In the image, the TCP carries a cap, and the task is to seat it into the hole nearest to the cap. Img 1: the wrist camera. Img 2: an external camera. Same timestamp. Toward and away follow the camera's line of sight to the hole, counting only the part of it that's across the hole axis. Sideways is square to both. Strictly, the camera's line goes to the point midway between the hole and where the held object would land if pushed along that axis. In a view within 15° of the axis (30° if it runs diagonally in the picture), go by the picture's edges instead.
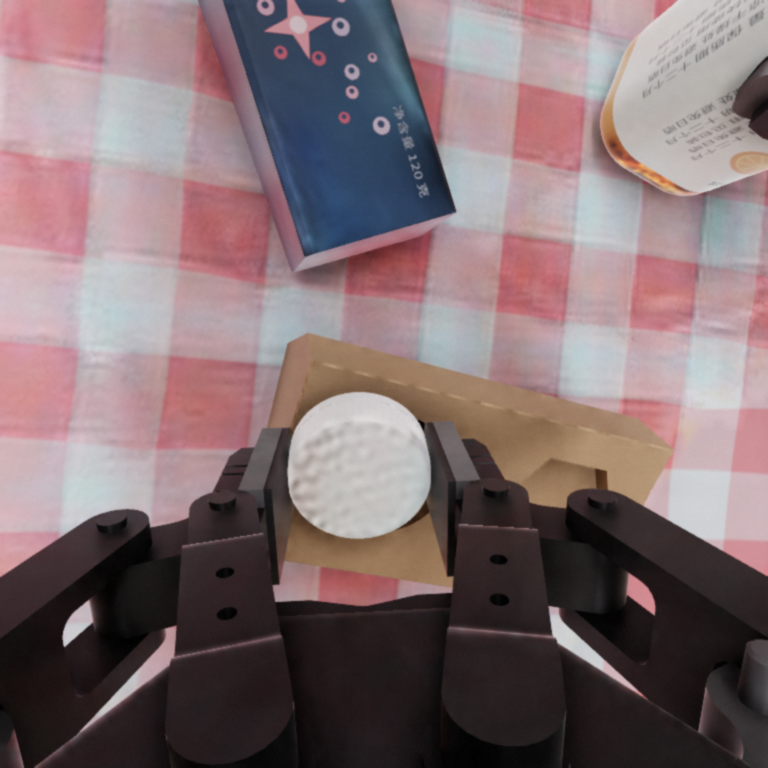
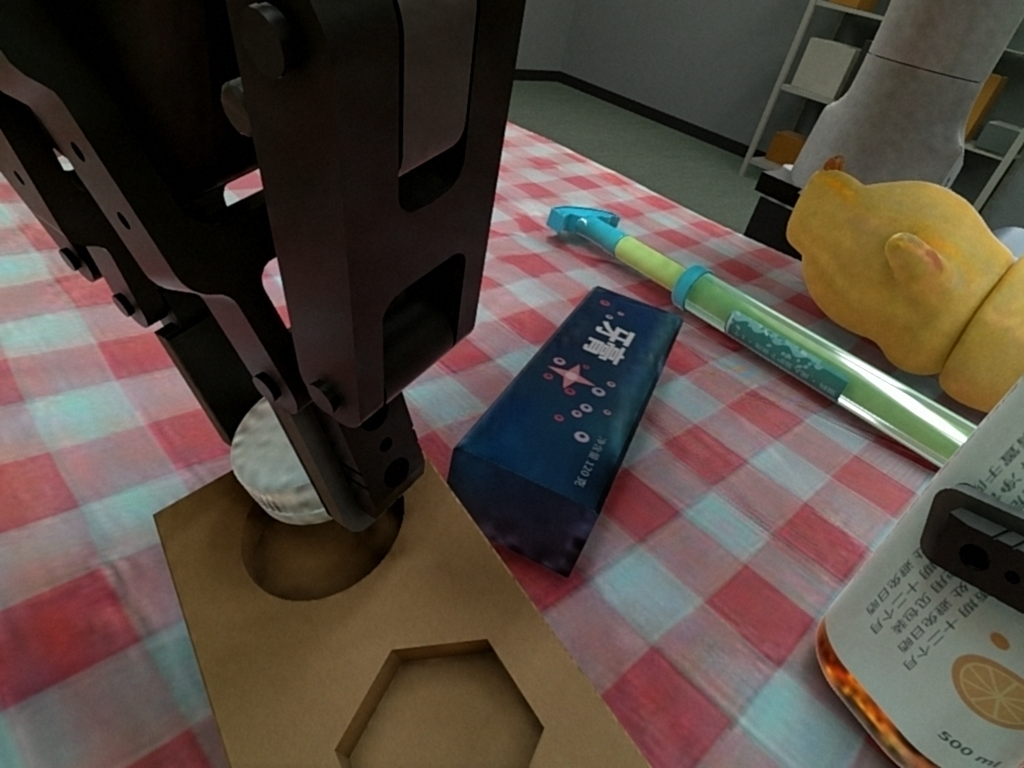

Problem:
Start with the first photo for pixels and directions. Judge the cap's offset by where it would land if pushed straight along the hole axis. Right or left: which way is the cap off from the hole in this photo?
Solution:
It's off to the left.
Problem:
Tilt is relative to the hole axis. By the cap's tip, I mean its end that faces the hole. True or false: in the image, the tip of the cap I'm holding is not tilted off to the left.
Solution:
True
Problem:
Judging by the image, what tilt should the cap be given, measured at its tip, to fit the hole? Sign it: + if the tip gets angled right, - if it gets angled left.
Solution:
-5°
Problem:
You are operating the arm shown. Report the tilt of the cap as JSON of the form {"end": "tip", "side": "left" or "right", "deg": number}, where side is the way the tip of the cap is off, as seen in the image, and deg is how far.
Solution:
{"end": "tip", "side": "right", "deg": 5}
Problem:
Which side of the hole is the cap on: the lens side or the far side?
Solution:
the lens side
